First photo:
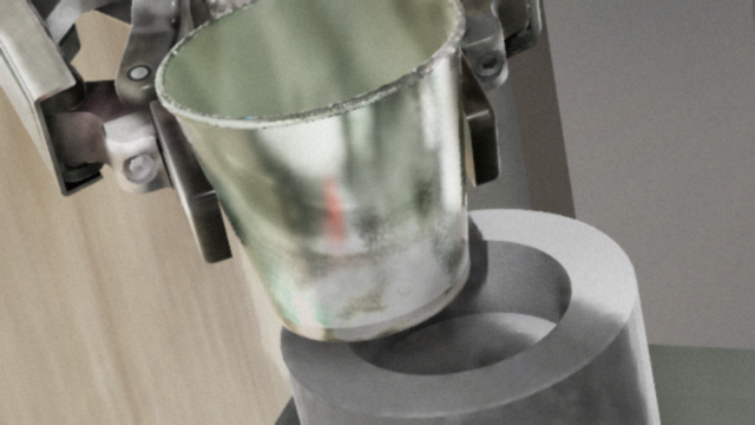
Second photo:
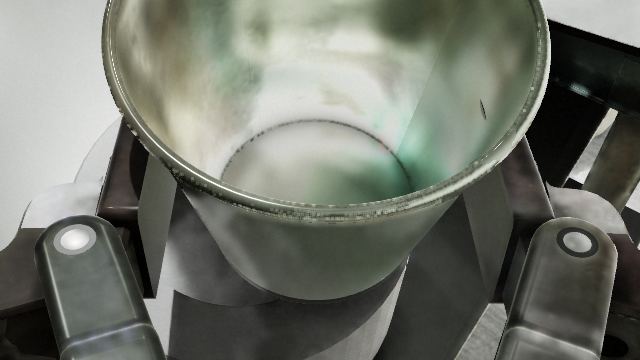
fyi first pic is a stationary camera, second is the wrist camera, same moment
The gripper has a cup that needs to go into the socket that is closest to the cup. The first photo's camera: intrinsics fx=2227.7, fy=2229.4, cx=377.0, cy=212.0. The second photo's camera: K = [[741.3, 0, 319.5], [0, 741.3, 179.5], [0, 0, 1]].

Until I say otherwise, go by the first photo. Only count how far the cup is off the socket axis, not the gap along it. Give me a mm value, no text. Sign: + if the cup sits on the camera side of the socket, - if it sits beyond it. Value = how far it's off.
-3.9

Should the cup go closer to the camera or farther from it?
Closer

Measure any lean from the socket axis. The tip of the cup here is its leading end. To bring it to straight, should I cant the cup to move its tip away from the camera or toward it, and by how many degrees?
Tip away from the camera, 2°

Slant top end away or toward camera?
toward

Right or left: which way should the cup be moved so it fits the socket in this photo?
right
